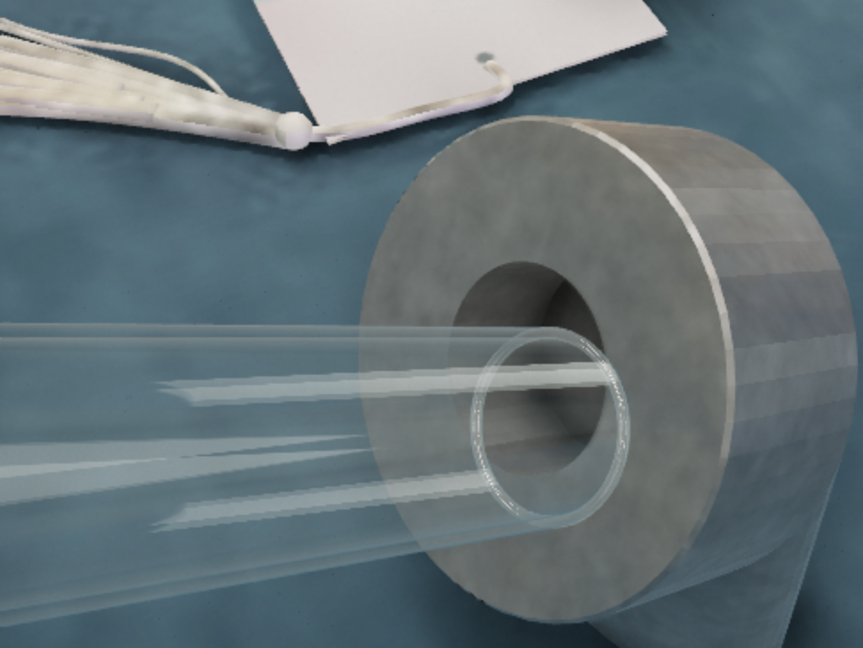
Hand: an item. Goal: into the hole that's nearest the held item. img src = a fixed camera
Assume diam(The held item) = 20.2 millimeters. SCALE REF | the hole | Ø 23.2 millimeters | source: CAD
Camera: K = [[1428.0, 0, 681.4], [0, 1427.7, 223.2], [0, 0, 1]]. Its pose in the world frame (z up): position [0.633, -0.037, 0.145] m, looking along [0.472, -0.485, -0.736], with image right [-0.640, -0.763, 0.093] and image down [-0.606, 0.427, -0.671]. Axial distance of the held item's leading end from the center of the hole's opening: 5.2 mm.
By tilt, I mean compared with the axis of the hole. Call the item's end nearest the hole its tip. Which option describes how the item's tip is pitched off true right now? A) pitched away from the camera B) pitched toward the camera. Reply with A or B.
A
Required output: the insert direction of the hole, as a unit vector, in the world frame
[0.00, -0.85, -0.53]
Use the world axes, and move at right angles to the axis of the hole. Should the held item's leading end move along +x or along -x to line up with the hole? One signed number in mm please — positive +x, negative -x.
9.8
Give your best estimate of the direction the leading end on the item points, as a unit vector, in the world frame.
[0.01, -0.79, -0.61]
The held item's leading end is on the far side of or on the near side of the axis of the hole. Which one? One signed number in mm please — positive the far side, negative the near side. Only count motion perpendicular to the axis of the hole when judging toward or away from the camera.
-7.7
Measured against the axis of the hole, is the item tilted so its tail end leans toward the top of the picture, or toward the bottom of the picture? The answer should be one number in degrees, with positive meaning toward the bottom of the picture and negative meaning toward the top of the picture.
-3.5
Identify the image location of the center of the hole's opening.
(523, 369)
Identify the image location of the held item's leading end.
(551, 426)
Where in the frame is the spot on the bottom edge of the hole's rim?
(538, 476)
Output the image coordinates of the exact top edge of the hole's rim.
(508, 262)
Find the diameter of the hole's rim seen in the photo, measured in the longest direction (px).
216
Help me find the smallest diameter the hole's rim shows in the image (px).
157
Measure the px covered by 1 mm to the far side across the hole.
6.8
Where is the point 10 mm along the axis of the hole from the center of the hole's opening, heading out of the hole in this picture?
(456, 377)
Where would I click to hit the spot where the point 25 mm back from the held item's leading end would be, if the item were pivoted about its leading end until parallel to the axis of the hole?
(359, 461)
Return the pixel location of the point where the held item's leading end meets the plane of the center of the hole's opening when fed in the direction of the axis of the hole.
(584, 420)
